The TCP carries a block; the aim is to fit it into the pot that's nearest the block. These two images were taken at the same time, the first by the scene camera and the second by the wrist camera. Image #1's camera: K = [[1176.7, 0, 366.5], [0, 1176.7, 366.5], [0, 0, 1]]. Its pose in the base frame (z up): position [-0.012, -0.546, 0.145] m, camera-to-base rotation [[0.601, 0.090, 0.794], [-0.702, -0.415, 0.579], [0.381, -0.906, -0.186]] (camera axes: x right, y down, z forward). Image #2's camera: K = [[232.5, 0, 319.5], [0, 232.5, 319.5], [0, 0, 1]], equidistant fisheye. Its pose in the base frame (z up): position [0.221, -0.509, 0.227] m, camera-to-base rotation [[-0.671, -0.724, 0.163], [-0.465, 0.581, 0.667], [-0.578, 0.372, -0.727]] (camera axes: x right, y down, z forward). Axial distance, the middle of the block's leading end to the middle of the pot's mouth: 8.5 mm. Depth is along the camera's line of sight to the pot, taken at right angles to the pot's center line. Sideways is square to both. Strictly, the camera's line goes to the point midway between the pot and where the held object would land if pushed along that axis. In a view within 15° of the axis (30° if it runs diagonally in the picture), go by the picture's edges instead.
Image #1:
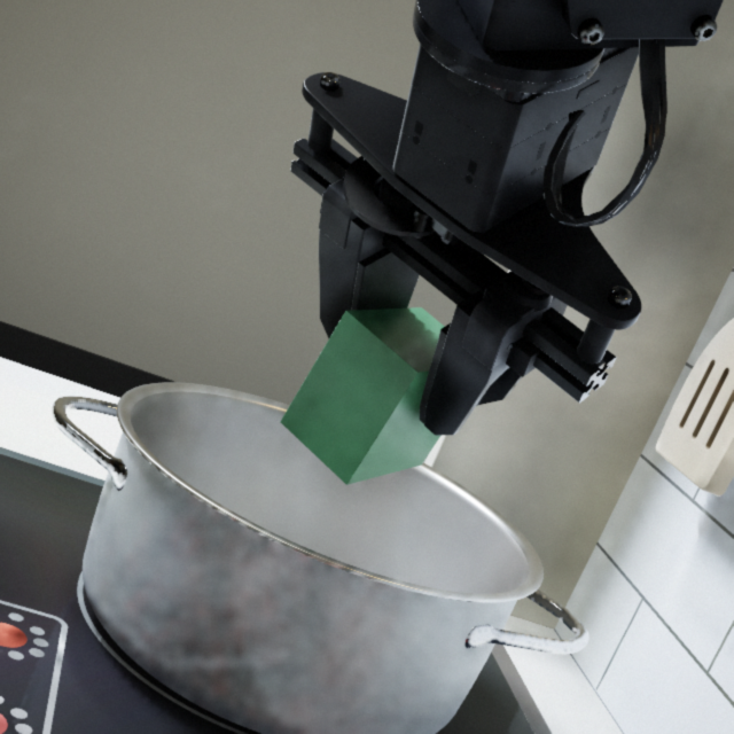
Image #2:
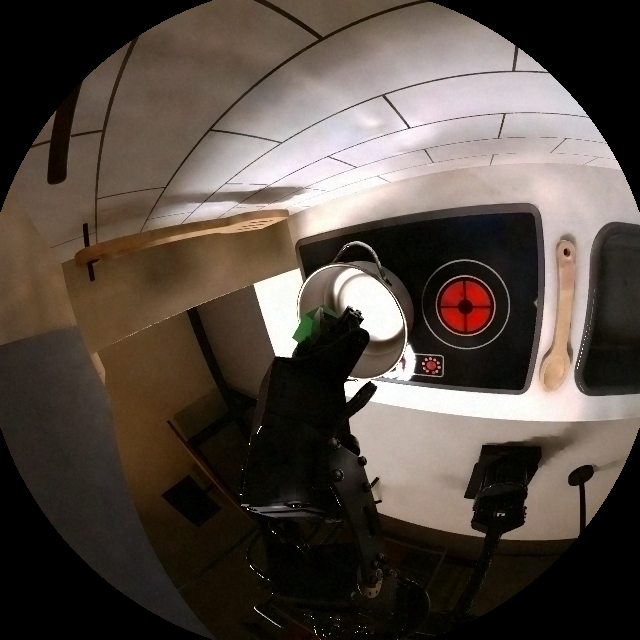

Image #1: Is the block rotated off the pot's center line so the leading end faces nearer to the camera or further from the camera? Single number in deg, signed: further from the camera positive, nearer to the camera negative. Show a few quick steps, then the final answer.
If it were straight, the block would be seen about 76° from end-on
It's seen about 65° from end-on
Its rear end leans 76 - 65 = 11° nearer to the camera, so its leading end points further from the camera
Answer: 11

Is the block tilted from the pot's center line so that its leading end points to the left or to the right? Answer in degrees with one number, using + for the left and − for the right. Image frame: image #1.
8

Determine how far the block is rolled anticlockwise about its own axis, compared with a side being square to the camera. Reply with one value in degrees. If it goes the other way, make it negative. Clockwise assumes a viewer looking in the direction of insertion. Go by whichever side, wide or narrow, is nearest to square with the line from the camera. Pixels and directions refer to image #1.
-24

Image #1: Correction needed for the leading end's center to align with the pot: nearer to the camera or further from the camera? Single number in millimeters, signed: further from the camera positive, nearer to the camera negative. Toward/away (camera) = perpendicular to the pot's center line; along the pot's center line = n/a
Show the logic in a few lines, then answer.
Image #1: leading end at (353, 444), pot at (335, 478)
Image #2: leading end at (333, 326), pot at (345, 326)
Let g be the gap along the axis, d the offset away from image #1's camera, and s the offset to the right in image #1
s ≈ 0.8 mm
In image #1 it looks 10.5 mm out along the axis: 0.96 g + 0.28 d = 10.5
In image #2 it looks -6.9 mm across the axis (down is positive): -0.75 d - 0.66 s = -6.9
Solving: g = 8.5 mm, d = 8.5 mm
Answer: -8.5

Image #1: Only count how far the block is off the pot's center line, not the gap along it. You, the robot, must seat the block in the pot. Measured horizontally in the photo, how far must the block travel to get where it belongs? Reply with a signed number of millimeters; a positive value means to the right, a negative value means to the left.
-0.8 mm

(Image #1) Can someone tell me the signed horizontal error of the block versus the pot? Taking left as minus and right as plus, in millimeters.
+0.8 mm
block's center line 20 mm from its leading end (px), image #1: (389, 386)
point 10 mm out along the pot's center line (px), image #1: (349, 445)
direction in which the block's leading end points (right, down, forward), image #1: [-0.49, 0.79, 0.37]
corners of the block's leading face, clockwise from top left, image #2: (323, 303), (357, 329), (342, 349), (310, 324)
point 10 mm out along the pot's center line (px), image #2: (340, 330)
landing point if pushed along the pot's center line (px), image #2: (337, 323)
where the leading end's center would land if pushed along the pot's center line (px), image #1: (341, 472)

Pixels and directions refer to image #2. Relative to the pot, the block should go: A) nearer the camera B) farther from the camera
A

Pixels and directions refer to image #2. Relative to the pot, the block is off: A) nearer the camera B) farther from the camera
B
